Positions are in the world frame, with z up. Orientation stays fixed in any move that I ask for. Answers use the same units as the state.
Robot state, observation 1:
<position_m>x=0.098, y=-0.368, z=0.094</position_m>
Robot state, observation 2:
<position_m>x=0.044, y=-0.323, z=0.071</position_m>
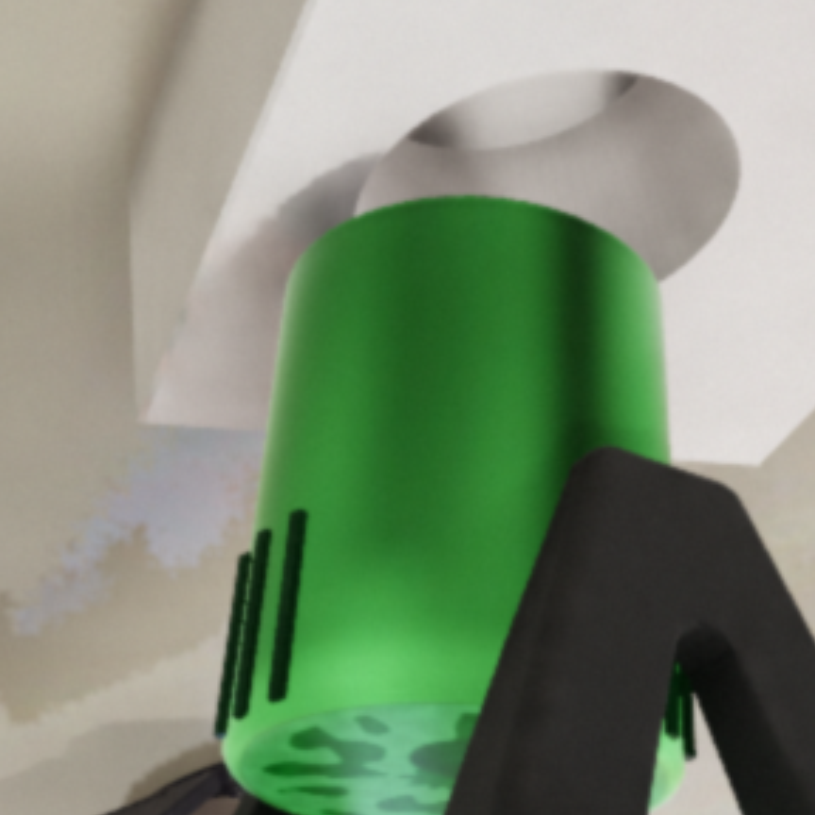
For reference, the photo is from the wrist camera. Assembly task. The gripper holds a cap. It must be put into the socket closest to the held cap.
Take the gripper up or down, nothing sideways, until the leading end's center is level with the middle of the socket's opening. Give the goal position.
x=0.044, y=-0.323, z=0.060
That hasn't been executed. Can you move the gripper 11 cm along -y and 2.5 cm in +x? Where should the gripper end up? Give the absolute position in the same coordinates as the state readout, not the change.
x=0.069, y=-0.433, z=0.071
